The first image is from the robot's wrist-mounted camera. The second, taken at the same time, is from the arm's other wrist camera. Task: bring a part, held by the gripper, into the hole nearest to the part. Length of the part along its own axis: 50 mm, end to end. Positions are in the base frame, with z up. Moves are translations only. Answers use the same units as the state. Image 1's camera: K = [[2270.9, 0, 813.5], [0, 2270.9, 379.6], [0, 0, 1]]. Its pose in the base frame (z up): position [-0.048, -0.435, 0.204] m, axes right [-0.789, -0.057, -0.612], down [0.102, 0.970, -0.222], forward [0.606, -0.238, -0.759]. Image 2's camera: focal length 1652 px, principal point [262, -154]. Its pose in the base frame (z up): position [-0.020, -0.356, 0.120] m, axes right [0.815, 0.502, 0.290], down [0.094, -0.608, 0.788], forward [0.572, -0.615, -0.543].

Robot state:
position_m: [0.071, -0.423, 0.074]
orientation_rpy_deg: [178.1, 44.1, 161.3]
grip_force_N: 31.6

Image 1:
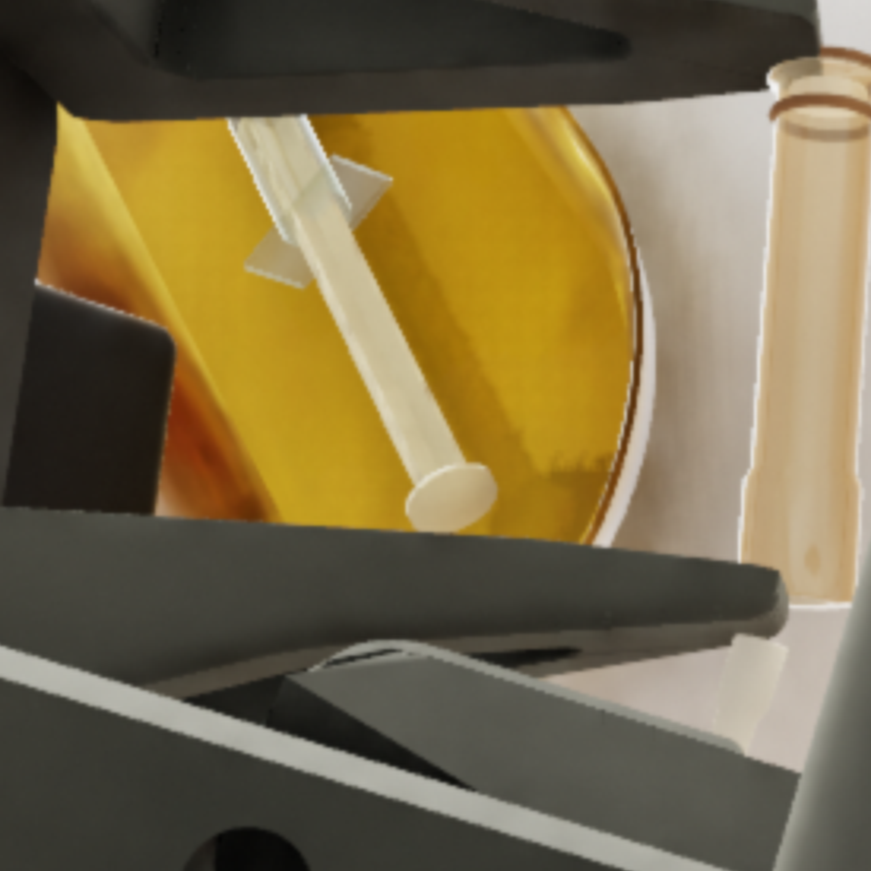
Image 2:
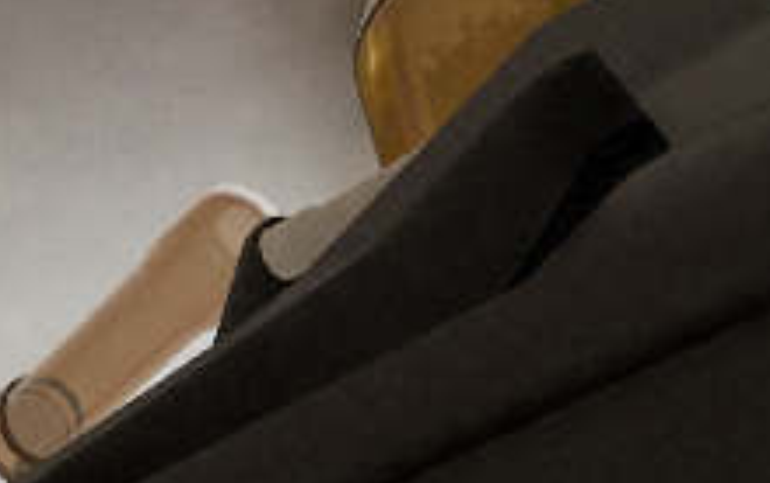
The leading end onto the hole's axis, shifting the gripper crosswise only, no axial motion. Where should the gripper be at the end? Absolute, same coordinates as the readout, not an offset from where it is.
[0.071, -0.423, 0.070]
